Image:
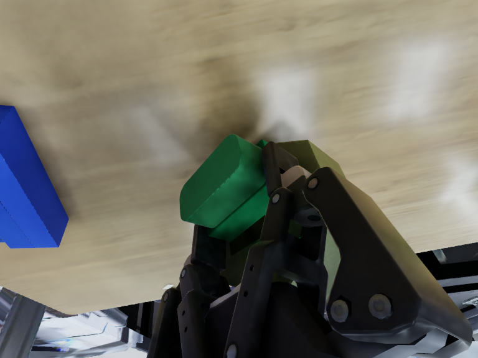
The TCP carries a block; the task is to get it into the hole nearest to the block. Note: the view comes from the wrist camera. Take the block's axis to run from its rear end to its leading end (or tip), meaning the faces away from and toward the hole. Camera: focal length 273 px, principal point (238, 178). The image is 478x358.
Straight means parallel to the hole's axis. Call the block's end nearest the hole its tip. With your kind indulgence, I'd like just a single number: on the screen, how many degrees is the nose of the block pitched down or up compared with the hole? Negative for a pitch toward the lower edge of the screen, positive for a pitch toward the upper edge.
+4°
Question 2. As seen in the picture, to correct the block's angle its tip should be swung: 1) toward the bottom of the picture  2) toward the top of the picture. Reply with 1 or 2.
1
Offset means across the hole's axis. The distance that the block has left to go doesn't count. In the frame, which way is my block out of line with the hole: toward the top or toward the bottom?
top
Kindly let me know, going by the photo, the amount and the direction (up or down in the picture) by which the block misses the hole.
Up, 7.4 mm
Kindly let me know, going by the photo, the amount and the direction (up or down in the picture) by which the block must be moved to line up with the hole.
Down, 7.4 mm
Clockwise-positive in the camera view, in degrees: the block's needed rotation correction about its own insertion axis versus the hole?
2°
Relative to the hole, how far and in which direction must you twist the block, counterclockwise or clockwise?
Twist it 2° clockwise.
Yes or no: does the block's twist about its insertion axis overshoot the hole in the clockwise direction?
No
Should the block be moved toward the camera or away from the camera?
toward the camera
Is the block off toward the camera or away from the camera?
away from the camera
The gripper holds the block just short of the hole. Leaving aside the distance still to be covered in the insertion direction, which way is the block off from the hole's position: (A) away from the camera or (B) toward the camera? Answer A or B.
A
